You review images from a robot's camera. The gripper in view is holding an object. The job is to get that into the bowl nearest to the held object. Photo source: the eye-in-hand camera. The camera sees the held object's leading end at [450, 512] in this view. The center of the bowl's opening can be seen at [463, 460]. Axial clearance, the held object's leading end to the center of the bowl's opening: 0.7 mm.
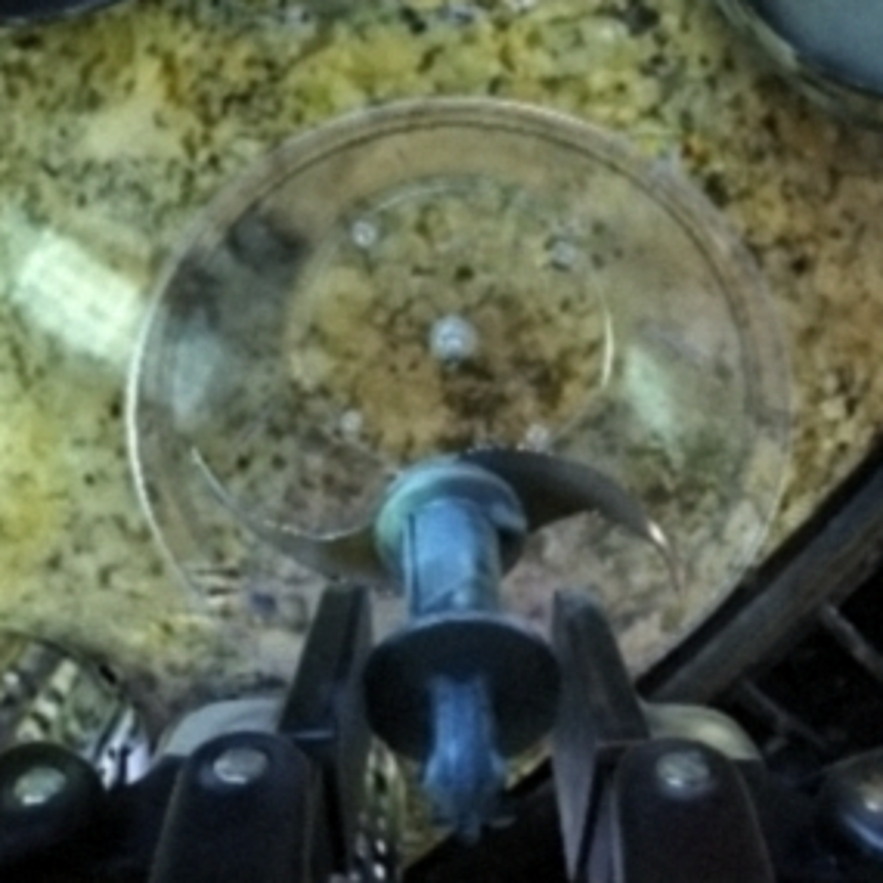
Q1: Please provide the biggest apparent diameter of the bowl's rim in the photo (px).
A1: 640 px

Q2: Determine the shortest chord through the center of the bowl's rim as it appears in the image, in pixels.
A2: 598 px

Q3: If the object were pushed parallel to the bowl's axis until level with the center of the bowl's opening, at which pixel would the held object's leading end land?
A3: [450, 510]

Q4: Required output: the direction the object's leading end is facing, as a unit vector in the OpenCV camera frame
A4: [0.00, -0.47, 0.88]

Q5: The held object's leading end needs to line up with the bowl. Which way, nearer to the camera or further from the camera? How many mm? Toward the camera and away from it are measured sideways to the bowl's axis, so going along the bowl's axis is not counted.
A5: Nearer, 10.5 mm

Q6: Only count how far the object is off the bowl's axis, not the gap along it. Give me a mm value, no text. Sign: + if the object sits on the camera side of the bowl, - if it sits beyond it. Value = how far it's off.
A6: -10.5

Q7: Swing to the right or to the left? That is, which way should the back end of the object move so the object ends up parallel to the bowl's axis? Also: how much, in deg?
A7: Right, 1 deg

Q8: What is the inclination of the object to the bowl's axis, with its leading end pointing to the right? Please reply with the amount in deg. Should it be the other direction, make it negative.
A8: +1

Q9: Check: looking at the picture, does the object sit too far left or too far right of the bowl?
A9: Too far left

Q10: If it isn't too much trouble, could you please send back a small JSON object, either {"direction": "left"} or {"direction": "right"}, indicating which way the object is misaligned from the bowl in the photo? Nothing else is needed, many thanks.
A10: {"direction": "left"}

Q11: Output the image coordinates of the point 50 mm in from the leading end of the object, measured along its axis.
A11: [450, 676]
